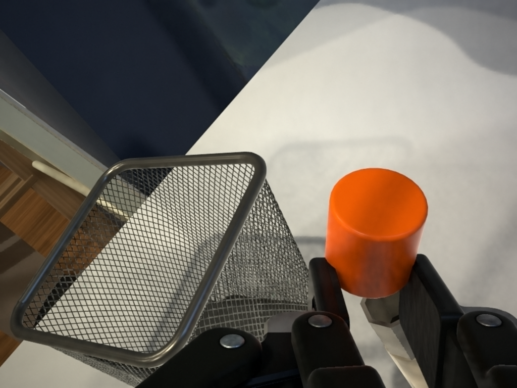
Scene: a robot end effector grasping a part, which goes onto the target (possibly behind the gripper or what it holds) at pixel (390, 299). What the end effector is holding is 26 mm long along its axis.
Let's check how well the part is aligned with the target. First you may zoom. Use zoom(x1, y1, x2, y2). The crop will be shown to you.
zoom(270, 180, 460, 370)
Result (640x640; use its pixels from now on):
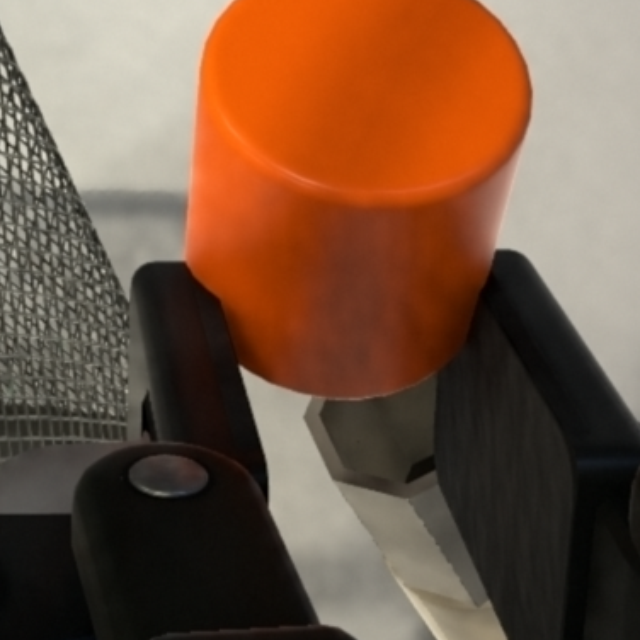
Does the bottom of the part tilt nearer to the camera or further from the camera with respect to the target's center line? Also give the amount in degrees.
10° further
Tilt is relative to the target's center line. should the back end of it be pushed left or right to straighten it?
left
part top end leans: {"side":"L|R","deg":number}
{"side":"R","deg":23}
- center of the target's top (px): (406, 402)
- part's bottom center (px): (329, 280)
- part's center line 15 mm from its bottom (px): (349, 167)
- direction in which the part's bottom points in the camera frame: [0.03, 0.67, 0.74]
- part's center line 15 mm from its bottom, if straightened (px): (264, 175)
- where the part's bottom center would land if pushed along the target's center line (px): (405, 403)
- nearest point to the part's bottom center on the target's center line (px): (330, 279)
